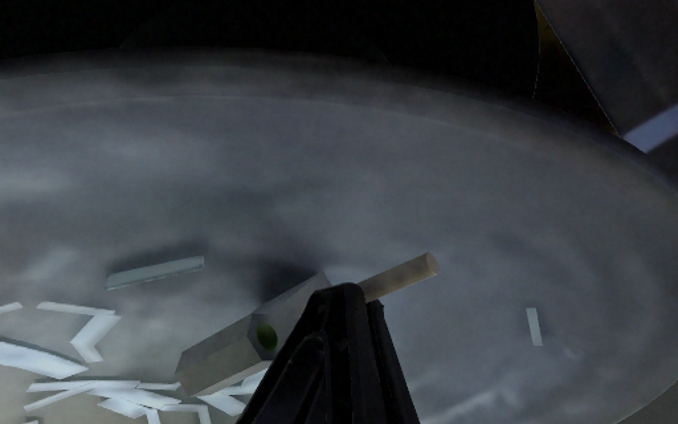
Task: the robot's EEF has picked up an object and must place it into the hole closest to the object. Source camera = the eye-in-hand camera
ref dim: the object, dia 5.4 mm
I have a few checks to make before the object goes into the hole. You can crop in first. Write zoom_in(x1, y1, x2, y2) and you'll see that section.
zoom_in(250, 224, 450, 424)
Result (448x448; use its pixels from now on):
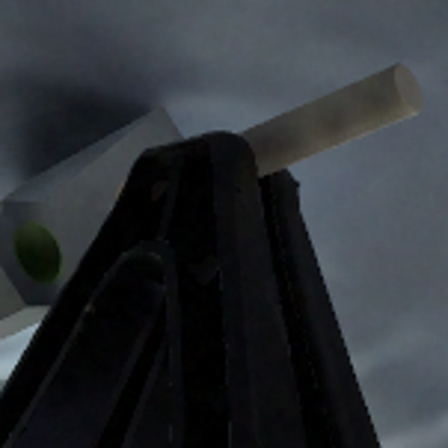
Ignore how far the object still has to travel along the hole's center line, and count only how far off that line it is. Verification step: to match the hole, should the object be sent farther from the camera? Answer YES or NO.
NO
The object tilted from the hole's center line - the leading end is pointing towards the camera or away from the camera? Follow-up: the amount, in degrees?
0°
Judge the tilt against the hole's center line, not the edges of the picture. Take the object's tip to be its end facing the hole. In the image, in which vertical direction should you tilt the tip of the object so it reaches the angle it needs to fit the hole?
Down
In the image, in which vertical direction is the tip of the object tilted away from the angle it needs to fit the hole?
Up
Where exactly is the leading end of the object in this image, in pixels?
(130, 205)
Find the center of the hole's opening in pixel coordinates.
(38, 252)
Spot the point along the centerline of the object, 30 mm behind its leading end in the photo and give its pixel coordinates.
(347, 113)
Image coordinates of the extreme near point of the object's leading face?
(117, 212)
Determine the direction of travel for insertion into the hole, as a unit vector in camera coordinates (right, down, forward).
[-0.74, 0.46, 0.48]
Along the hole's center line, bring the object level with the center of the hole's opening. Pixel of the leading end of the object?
(55, 244)
